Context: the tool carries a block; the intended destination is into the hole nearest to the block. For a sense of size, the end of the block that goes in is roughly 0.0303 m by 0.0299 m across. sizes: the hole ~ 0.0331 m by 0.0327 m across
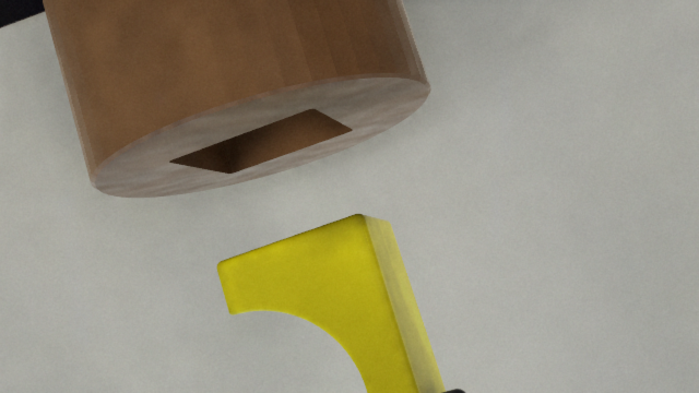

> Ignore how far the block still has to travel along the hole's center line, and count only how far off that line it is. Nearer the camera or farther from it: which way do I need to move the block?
Farther from it.
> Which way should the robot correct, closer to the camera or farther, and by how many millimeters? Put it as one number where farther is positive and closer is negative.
+11 mm
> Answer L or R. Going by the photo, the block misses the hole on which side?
R
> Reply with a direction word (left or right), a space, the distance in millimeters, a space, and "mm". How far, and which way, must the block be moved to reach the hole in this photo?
left 3 mm
